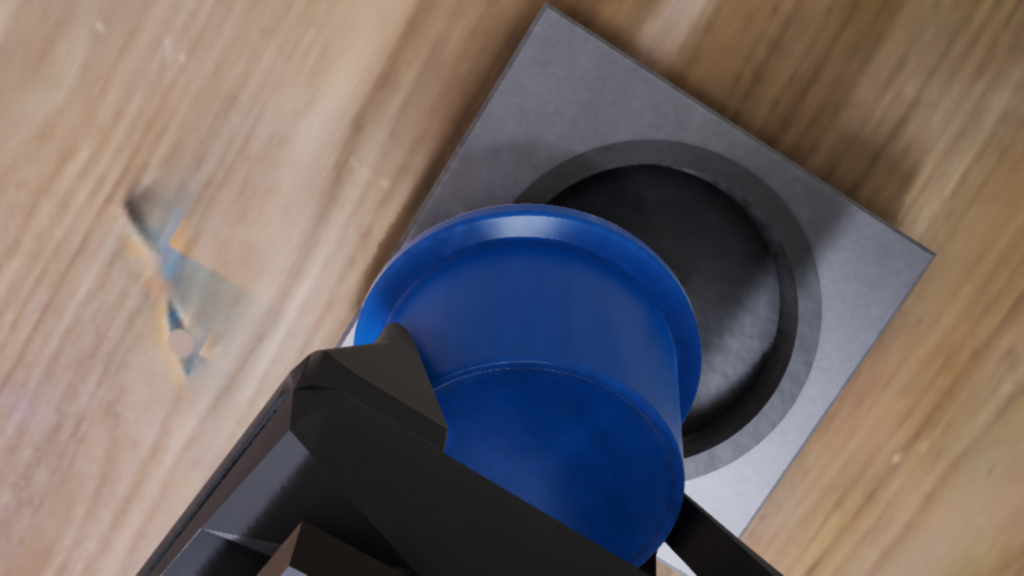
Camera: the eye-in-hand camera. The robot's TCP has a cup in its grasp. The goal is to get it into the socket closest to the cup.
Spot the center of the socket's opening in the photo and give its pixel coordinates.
(646, 317)
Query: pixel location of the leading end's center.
(526, 359)
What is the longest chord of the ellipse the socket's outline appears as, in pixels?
306
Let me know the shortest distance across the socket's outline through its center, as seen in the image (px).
297
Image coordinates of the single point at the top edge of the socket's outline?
(649, 163)
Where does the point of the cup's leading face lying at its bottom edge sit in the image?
(527, 489)
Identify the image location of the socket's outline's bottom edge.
(643, 464)
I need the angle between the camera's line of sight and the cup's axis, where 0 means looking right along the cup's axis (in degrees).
34
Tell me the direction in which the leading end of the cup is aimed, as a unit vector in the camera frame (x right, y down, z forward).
[0.03, -0.49, 0.87]
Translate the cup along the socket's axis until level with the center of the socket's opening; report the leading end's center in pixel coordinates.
(525, 336)
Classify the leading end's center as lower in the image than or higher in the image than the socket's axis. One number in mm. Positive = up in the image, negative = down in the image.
-5.2
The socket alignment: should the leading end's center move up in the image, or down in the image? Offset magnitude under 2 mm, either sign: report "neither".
Up
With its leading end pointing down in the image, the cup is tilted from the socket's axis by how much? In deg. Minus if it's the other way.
-22
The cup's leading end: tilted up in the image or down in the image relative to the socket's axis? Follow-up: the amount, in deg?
22 degrees up
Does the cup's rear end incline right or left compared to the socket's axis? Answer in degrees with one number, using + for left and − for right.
1
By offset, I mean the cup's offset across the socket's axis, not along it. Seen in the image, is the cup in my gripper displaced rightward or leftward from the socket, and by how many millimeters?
Leftward, 32.9 mm
